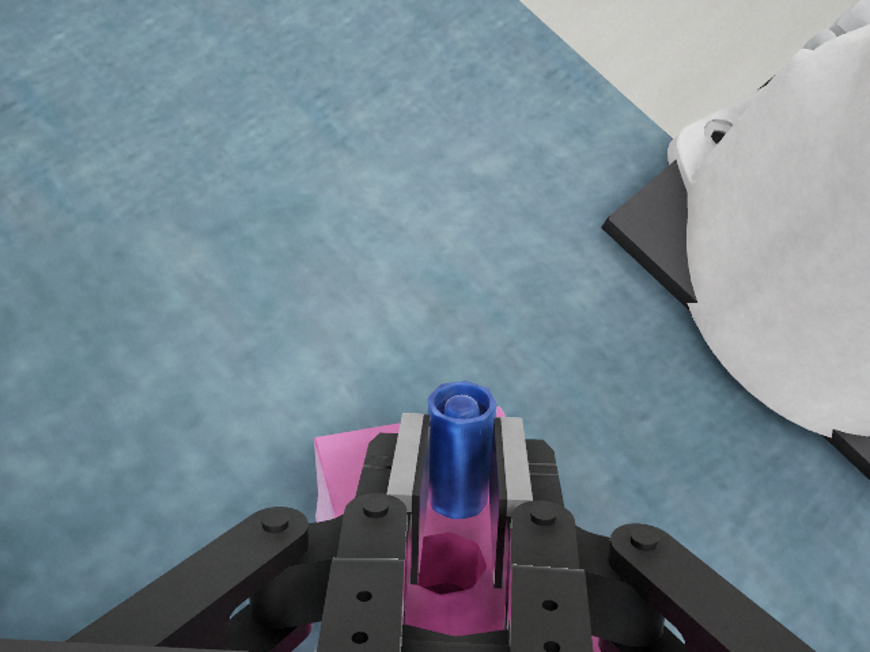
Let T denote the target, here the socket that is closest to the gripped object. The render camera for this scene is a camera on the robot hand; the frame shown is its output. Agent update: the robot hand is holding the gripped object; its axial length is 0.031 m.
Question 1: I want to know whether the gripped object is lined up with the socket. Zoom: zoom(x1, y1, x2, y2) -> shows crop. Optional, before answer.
zoom(360, 370, 640, 650)
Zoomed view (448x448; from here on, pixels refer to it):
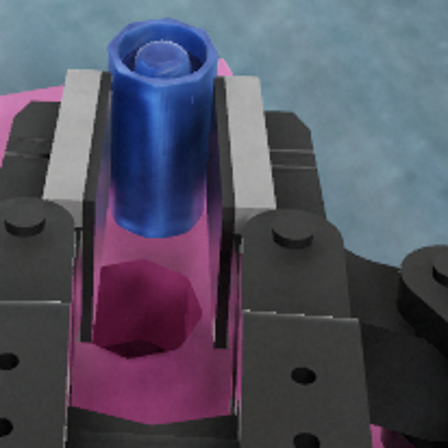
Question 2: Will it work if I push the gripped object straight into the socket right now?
No. Move the gripped object 2.8 mm left and 10.5 mm to the near side. Then guide it straight in.
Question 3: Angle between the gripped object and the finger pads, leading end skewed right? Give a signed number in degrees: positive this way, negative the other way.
0
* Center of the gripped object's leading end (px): (156, 204)
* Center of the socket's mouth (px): (135, 307)
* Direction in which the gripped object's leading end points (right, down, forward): [-0.02, 0.84, 0.54]
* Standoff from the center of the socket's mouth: 11.8 mm
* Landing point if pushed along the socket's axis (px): (154, 259)
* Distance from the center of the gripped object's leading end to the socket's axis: 10.8 mm
